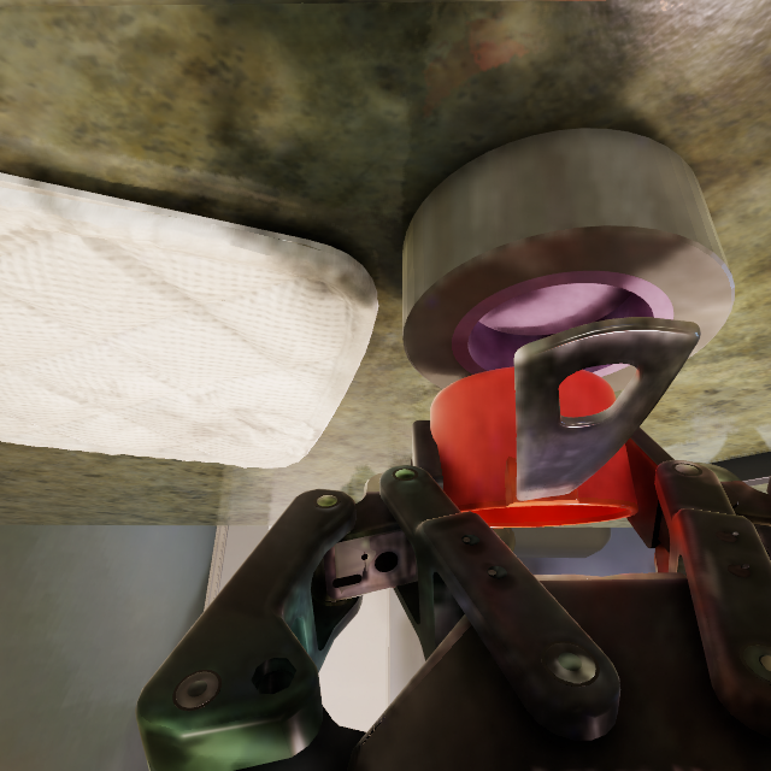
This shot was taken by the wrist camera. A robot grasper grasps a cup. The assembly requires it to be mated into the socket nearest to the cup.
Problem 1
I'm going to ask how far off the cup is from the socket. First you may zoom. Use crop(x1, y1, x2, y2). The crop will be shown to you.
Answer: crop(320, 90, 730, 500)
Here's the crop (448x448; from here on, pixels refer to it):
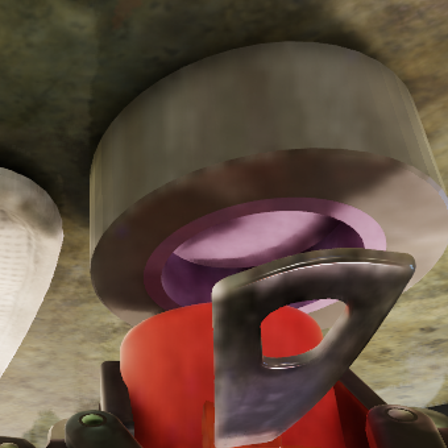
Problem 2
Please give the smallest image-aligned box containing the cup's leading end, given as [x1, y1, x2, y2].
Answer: [124, 296, 313, 357]
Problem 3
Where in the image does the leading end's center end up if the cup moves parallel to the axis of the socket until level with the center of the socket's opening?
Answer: (210,277)
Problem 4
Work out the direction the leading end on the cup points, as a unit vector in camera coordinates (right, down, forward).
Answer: [-0.01, -0.94, 0.34]
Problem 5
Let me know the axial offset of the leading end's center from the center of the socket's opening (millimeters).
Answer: 16.8
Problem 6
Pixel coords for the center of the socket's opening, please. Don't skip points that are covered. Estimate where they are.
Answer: (259,272)
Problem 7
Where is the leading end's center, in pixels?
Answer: (216,331)
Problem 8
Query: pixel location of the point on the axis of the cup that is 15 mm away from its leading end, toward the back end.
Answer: (221,386)
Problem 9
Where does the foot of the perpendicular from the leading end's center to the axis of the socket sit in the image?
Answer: (267,326)
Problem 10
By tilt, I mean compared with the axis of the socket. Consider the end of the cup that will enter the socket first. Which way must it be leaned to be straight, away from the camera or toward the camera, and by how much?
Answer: Away from the camera, 7.6°
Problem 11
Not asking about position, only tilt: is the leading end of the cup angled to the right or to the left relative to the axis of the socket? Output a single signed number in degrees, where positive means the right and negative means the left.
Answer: 0.8
